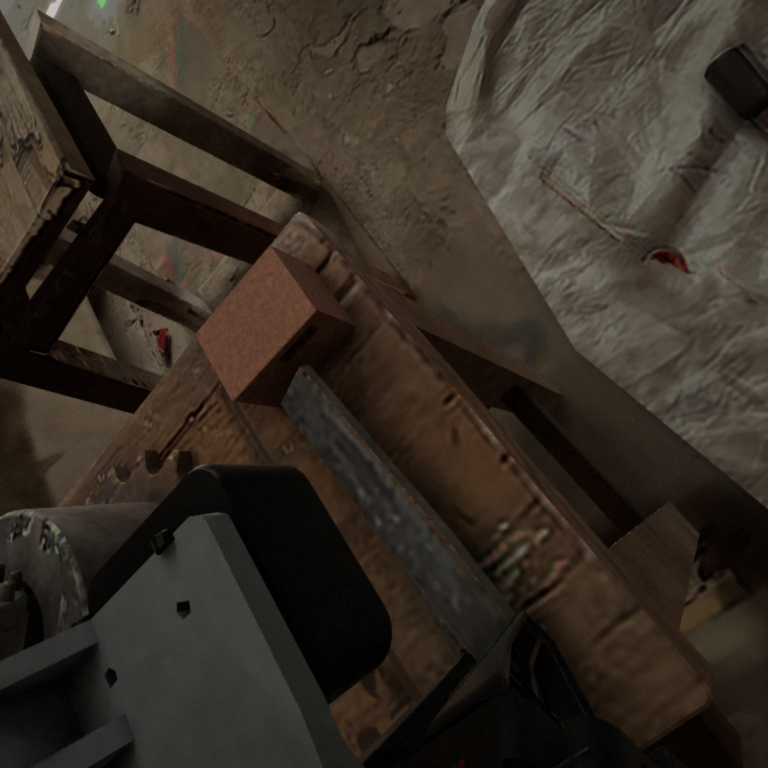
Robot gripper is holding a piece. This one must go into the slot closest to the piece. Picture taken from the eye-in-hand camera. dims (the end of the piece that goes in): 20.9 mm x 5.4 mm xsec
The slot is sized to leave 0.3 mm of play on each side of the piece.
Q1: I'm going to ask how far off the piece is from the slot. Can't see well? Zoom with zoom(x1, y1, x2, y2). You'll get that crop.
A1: zoom(180, 280, 450, 550)
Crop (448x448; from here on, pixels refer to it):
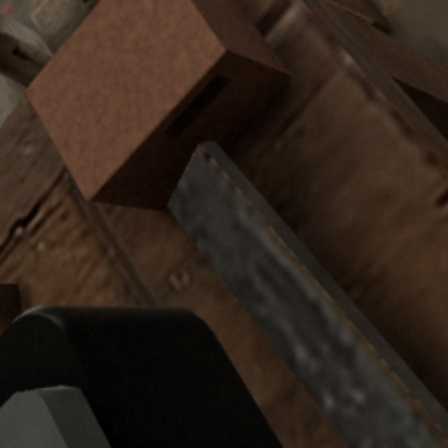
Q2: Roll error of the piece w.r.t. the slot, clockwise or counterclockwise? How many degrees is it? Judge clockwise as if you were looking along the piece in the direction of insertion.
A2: Counterclockwise, 13.9 degrees
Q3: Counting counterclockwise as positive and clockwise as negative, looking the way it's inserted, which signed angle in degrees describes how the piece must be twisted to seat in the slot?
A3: -13.9°
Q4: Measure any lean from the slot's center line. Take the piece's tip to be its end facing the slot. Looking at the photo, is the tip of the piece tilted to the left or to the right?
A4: To the left.
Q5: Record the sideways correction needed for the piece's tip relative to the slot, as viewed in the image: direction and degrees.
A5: Right, 5.4°
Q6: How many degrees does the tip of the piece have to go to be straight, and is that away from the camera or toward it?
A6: 1.6°, away from the camera
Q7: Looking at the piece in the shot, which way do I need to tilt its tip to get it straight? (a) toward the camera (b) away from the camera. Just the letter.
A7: b
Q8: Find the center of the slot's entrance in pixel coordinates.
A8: (196, 106)
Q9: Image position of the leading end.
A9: (189, 170)
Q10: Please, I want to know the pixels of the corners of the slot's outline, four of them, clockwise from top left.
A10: (217, 74), (232, 79), (177, 137), (162, 134)
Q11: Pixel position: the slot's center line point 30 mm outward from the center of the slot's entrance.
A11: (255, 196)
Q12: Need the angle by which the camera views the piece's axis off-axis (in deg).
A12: 61.6 degrees
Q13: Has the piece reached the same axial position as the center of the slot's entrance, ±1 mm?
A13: No
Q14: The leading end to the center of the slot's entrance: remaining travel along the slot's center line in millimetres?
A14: 14.5 mm
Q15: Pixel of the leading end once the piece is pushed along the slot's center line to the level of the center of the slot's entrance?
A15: (162, 127)
